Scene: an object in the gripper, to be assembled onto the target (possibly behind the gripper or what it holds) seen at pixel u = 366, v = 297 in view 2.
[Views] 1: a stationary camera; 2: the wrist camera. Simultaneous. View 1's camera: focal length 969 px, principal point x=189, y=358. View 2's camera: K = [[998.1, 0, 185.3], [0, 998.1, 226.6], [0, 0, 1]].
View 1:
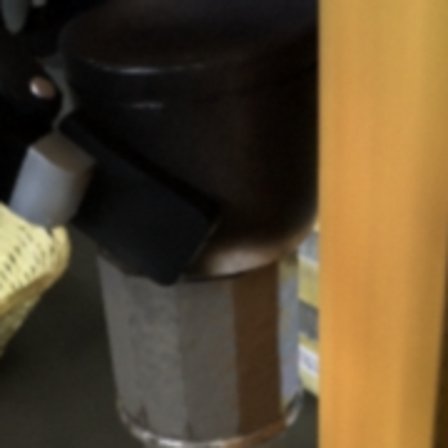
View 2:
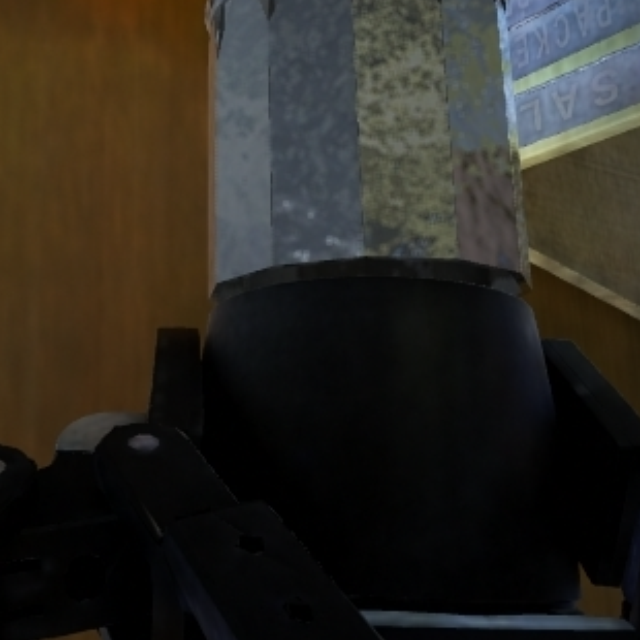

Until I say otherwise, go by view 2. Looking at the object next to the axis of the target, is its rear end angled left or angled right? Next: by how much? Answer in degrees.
1° left
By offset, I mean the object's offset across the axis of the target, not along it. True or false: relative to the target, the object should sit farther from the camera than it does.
False
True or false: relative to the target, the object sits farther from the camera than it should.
True
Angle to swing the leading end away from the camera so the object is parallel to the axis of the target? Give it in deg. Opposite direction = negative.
-1
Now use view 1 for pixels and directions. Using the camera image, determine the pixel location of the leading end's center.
x=212, y=224
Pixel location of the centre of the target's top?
x=195, y=230
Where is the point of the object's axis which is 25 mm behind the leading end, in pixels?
x=203, y=127
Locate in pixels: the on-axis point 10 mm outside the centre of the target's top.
x=192, y=193
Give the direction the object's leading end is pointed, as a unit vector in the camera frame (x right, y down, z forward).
[0.10, 0.81, 0.58]
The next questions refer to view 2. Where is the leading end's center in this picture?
x=366, y=314
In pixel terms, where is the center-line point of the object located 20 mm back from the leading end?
x=370, y=440
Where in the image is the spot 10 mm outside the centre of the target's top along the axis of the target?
x=369, y=360
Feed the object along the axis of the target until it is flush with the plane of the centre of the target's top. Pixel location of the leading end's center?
x=365, y=303
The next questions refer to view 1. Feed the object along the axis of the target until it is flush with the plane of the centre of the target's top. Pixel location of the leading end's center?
x=212, y=231
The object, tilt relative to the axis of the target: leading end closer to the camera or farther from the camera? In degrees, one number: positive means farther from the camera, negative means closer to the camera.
+1
